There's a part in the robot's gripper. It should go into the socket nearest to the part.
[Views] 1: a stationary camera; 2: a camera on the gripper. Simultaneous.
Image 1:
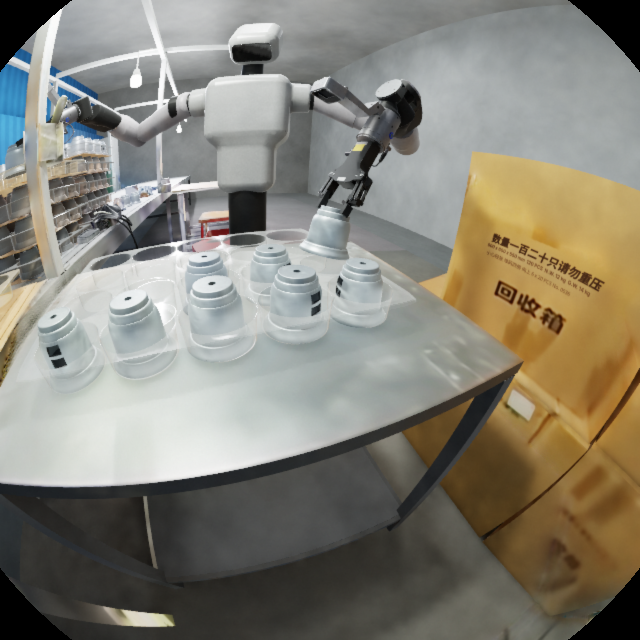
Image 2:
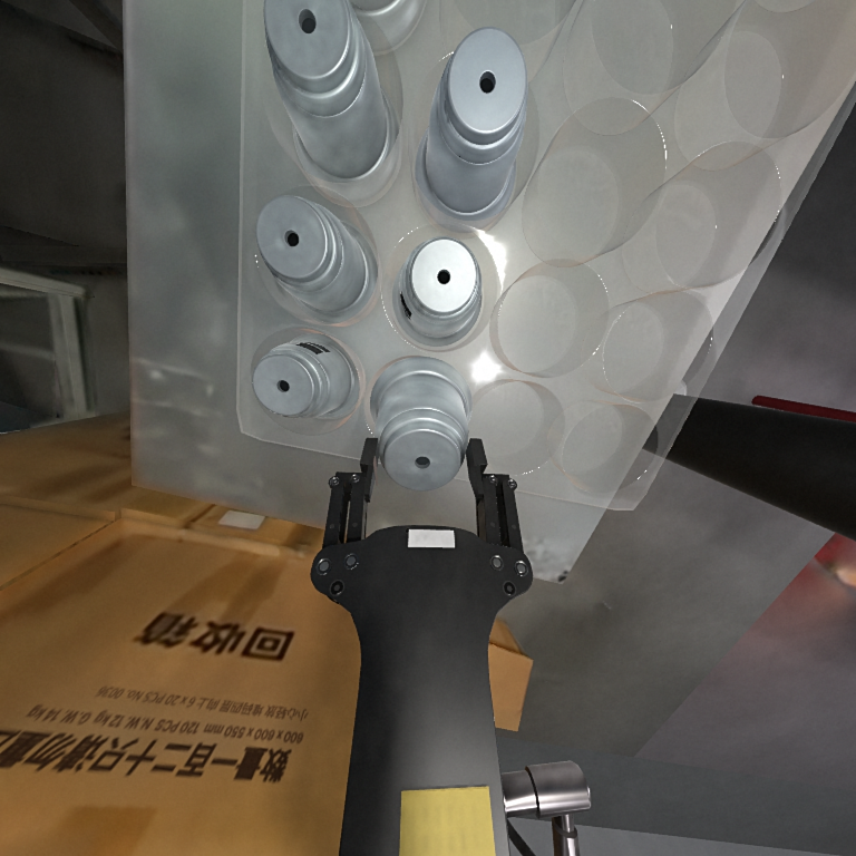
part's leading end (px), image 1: (324, 252)
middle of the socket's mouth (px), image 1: (328, 263)
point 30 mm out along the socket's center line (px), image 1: (329, 247)
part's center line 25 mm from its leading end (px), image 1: (327, 239)
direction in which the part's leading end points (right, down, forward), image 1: [-0.23, 0.90, 0.38]
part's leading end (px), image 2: (421, 407)
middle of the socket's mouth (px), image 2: (415, 408)
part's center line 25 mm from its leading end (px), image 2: (421, 420)
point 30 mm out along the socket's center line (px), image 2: (414, 415)
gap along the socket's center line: 19.2 mm
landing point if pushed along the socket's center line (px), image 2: (421, 403)
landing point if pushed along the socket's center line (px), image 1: (323, 262)
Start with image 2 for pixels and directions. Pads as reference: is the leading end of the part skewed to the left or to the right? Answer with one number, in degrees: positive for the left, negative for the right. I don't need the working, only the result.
-0.3
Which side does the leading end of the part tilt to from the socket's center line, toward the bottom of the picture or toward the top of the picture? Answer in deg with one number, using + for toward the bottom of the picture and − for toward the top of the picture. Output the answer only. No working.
-13.1
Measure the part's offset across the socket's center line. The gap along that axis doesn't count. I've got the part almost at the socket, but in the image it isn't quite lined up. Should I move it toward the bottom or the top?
bottom
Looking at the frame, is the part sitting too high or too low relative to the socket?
Too high
